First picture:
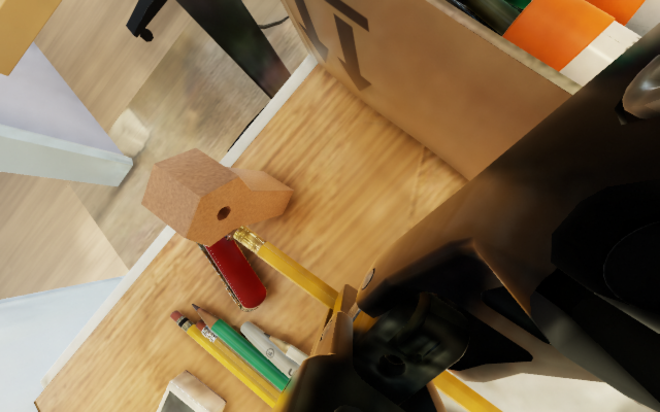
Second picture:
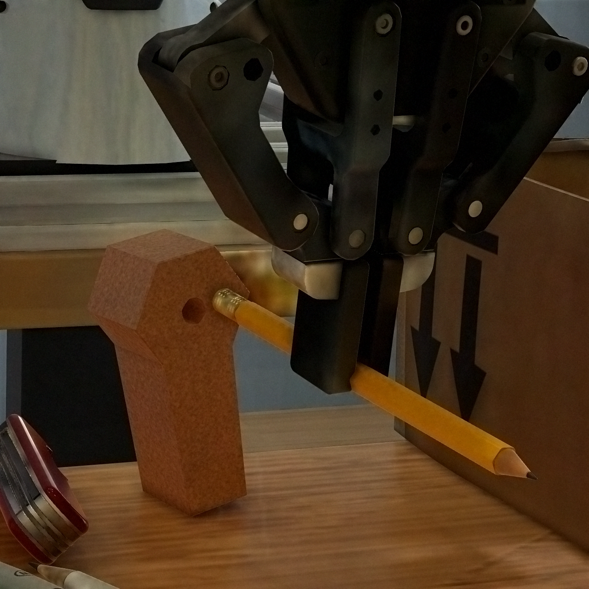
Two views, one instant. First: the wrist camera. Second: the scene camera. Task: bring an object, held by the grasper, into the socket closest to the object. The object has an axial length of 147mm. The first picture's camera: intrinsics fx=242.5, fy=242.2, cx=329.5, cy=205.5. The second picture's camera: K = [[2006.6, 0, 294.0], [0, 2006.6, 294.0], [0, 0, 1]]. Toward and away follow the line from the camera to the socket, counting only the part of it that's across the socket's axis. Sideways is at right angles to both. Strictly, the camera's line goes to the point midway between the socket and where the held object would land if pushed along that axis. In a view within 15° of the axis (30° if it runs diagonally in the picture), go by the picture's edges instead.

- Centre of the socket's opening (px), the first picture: (223, 213)
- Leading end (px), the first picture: (239, 231)
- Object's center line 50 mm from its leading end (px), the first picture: (330, 298)
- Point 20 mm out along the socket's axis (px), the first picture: (254, 234)
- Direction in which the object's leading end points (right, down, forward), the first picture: [-0.82, -0.55, 0.15]
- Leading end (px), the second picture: (223, 299)
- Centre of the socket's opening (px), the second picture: (193, 311)
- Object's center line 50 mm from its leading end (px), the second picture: (314, 352)
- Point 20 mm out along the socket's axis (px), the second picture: (230, 324)
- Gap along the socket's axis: 16 mm
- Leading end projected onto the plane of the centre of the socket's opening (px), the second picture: (194, 288)
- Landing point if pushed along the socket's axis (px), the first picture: (214, 213)
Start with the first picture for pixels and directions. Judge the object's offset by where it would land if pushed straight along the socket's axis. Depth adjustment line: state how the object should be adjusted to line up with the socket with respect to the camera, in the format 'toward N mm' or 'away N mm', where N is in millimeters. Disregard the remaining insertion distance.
away 6 mm
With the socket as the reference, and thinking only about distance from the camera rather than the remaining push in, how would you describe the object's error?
Closer to the camera than the target
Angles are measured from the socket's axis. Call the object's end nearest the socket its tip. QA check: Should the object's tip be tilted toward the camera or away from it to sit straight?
The tip should be tilted 6° away from the camera.
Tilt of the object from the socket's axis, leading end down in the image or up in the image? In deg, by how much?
0 deg
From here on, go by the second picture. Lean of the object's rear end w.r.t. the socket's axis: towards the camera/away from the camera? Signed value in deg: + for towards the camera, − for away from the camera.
0
